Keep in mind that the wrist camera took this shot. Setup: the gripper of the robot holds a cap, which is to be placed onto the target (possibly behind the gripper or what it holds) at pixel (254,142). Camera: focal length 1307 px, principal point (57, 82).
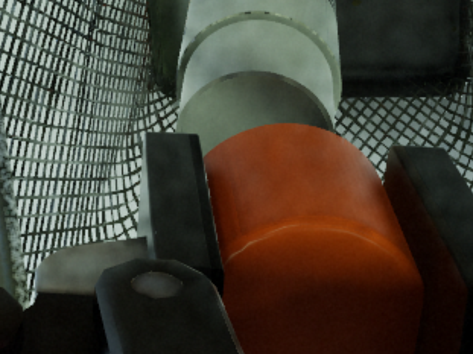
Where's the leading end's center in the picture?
(280, 217)
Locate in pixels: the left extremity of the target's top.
(174, 139)
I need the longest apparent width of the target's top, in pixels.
161 px
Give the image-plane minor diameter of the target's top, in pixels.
138 px
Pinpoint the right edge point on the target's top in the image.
(336, 146)
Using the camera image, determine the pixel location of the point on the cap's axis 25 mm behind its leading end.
(309, 324)
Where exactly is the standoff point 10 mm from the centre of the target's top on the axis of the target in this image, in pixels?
(252, 175)
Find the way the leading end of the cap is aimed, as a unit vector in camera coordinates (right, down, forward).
[0.03, -0.39, 0.92]
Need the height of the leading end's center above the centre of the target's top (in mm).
26.3 mm
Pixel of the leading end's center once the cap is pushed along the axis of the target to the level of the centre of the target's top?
(282, 125)
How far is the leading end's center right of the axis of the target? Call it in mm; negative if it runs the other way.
4.0
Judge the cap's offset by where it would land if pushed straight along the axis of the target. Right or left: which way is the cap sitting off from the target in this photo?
right
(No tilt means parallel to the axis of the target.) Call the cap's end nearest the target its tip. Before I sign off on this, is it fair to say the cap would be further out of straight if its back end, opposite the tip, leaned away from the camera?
No
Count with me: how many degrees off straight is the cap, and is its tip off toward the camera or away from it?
2 degrees, away from the camera.
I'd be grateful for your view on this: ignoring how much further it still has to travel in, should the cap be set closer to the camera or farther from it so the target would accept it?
farther
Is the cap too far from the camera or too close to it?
Too close to the camera, by 3.1 mm.
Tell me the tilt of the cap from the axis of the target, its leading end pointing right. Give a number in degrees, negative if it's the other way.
-8
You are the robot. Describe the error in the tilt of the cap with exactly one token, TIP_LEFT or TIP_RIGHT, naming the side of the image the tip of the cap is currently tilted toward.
TIP_LEFT
